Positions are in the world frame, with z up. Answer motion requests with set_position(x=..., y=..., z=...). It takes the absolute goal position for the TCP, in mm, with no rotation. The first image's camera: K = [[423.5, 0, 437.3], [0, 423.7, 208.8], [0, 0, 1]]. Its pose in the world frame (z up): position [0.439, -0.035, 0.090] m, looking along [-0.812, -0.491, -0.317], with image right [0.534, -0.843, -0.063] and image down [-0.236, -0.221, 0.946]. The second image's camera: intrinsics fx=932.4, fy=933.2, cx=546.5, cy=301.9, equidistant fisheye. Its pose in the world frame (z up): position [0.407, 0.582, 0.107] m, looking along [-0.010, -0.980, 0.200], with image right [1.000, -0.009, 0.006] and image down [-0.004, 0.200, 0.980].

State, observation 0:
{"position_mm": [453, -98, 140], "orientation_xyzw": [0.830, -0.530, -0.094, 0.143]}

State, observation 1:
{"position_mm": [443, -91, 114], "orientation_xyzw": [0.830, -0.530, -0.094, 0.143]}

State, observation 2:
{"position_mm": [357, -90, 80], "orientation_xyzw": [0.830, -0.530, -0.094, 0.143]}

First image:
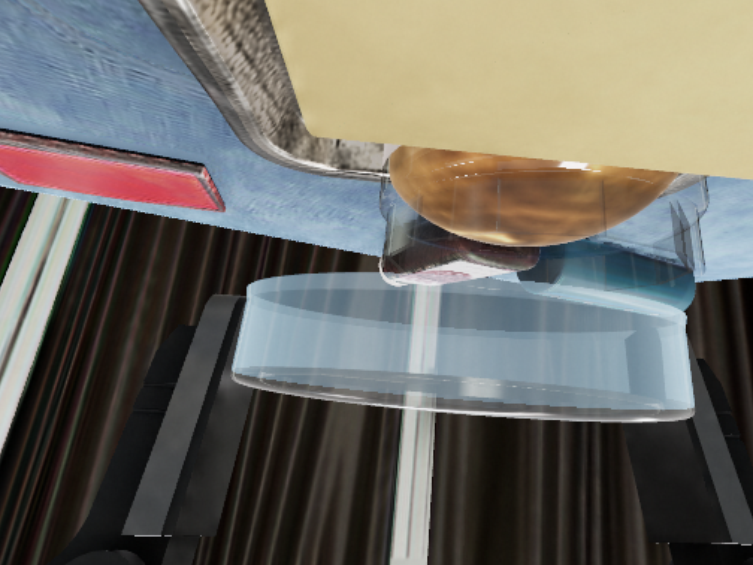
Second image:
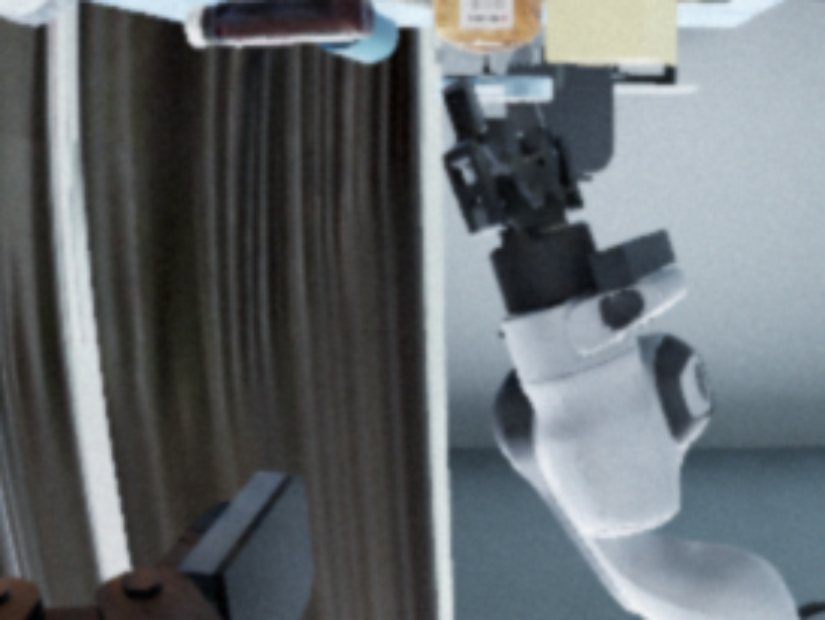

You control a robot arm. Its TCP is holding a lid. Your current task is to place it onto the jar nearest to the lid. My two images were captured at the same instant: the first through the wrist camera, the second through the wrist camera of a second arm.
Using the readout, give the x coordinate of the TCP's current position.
357 mm
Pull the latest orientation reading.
[0.830, -0.530, -0.094, 0.143]
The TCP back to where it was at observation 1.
set_position(x=443, y=-91, z=114)
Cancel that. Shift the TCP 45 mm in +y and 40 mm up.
set_position(x=357, y=-45, z=120)
